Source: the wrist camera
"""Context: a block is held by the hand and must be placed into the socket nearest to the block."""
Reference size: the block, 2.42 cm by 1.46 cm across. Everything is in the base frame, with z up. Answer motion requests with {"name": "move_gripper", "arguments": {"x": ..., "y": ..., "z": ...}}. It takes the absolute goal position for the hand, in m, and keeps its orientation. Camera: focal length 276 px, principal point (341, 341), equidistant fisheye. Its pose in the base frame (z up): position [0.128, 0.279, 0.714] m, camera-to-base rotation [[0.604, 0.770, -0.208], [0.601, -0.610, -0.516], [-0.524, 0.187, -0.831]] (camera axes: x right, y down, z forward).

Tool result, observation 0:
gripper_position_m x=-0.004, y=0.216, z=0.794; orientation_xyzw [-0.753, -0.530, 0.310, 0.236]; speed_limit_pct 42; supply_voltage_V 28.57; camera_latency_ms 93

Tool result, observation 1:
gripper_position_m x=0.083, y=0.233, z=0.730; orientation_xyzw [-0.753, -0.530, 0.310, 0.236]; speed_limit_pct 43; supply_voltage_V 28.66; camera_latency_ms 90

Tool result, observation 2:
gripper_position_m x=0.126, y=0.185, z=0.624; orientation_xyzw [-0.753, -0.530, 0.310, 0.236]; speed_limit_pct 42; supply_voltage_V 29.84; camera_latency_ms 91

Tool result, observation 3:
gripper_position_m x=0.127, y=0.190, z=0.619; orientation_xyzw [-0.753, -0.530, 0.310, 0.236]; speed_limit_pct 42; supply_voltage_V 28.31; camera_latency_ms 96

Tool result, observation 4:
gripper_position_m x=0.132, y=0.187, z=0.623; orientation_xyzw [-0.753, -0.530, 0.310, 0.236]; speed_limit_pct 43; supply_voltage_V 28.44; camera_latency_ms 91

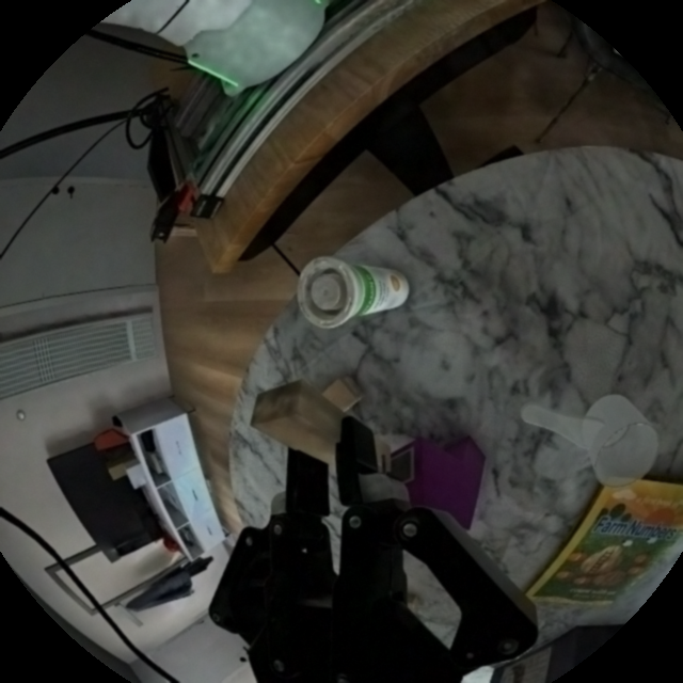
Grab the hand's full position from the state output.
x=0.132, y=0.187, z=0.623
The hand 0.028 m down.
{"name": "move_gripper", "arguments": {"x": 0.132, "y": 0.187, "z": 0.595}}
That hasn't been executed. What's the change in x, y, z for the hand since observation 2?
x=0.006, y=0.002, z=-0.001
